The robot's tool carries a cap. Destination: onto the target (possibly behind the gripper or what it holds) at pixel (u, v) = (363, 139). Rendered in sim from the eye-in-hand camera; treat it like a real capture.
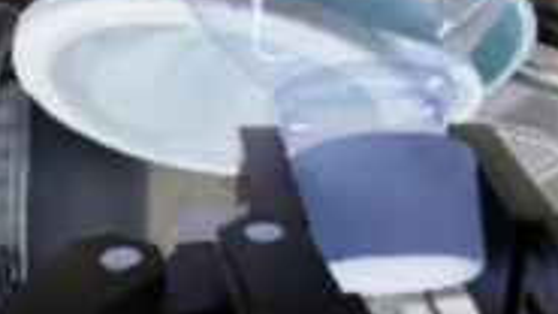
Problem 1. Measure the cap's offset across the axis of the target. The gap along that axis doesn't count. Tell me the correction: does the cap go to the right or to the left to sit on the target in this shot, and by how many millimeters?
To the left, 2 millimeters
